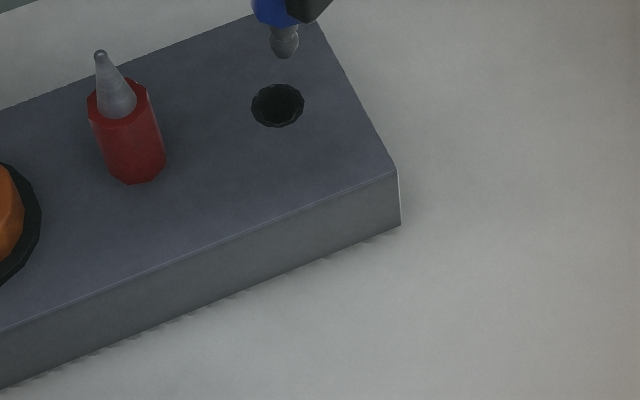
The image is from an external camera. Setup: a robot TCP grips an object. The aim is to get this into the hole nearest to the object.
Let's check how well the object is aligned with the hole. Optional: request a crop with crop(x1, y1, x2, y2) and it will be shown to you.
crop(180, 0, 350, 170)
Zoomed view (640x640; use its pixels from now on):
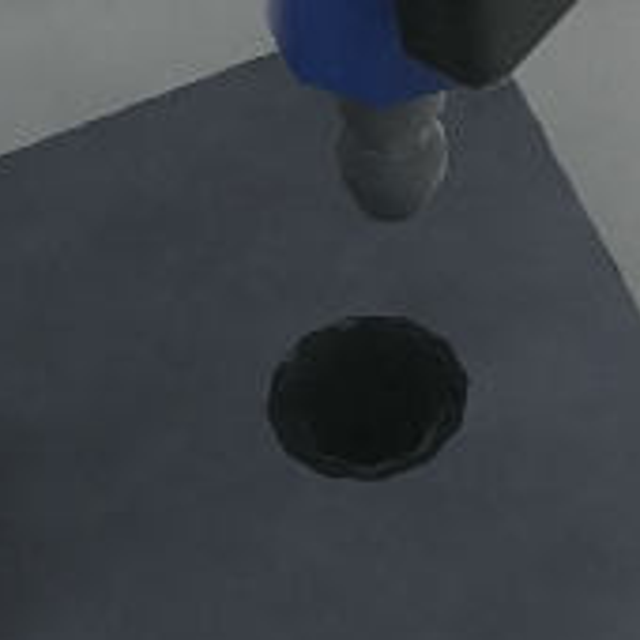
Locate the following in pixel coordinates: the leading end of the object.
(391, 201)
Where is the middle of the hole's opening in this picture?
(367, 397)
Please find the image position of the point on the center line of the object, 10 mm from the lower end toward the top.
(389, 103)
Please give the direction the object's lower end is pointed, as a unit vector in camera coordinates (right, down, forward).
[0.00, 0.62, 0.79]
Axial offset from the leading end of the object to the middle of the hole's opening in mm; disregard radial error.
18.0 mm
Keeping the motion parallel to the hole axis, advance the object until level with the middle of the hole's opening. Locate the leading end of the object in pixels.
(417, 345)
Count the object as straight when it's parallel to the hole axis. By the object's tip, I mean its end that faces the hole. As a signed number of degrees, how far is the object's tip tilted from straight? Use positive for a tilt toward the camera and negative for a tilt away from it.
+6°
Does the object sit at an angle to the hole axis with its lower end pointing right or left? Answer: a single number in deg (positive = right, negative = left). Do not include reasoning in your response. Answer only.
-6
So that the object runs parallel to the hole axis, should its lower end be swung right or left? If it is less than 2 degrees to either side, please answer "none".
right
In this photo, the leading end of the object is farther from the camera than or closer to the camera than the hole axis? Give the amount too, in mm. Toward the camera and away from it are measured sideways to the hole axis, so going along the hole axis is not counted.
3.9 mm farther
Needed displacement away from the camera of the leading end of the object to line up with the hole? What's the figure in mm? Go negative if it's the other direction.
-3.9
